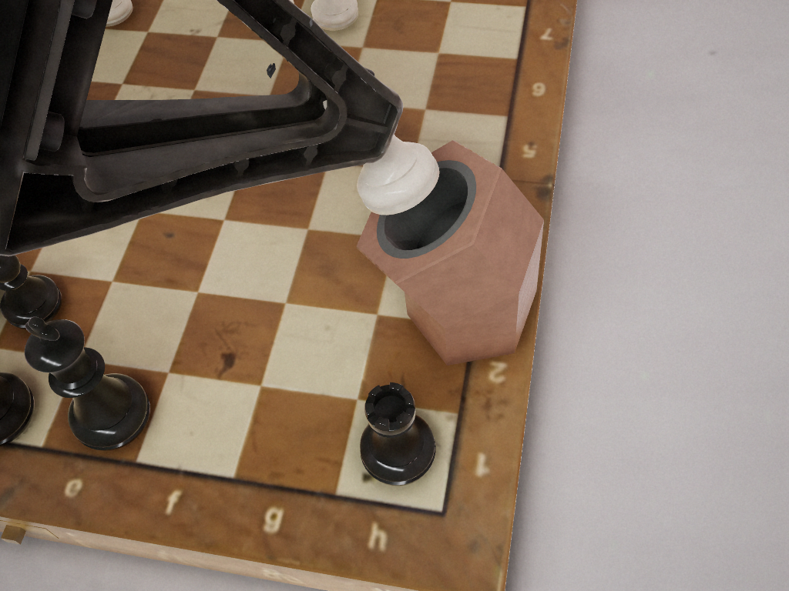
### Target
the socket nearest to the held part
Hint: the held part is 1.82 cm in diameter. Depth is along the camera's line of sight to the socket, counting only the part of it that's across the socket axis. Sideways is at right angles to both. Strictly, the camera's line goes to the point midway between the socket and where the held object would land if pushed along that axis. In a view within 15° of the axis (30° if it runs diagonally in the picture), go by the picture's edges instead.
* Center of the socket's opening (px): (424, 208)
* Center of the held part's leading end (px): (402, 185)
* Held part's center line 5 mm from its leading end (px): (392, 169)
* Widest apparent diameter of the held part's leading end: 84 px
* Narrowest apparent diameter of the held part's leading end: 49 px
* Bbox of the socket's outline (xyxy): [384, 168, 467, 250]
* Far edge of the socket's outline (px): (404, 187)
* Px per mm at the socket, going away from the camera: 2.7
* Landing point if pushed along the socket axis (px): (431, 216)
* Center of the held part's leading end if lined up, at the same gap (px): (396, 178)
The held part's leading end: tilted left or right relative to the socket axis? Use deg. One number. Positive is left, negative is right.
11
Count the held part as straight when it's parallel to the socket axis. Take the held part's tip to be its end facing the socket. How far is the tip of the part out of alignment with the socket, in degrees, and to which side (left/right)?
11 degrees, left
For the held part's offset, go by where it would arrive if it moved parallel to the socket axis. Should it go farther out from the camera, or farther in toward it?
Farther out from the camera, 4 mm.
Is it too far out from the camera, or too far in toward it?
Too far in toward the camera, 4 mm.
